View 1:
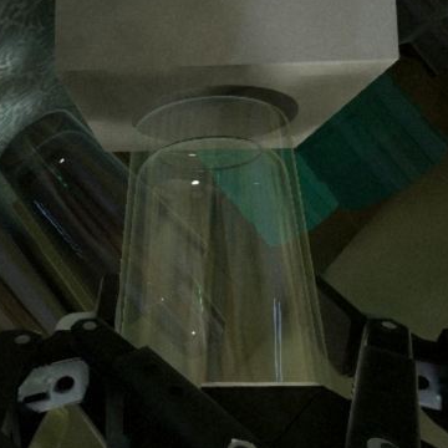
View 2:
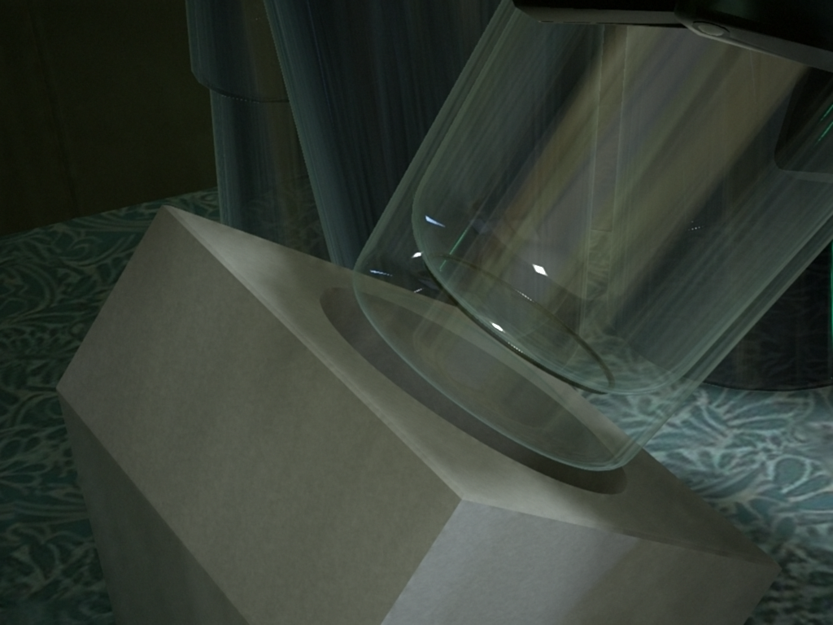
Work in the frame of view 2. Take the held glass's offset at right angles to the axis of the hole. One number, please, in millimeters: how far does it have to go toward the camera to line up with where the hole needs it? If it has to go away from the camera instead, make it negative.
+2 mm
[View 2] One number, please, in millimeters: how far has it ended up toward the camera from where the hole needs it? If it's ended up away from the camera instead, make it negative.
-2 mm
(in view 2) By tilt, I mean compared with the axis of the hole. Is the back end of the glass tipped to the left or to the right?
right
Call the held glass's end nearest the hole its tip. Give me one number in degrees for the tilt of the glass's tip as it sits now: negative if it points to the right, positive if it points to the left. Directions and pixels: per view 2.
+3°
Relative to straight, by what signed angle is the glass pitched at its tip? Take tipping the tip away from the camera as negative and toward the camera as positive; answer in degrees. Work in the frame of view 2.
-3°
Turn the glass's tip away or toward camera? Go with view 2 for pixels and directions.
toward
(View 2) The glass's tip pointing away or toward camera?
away
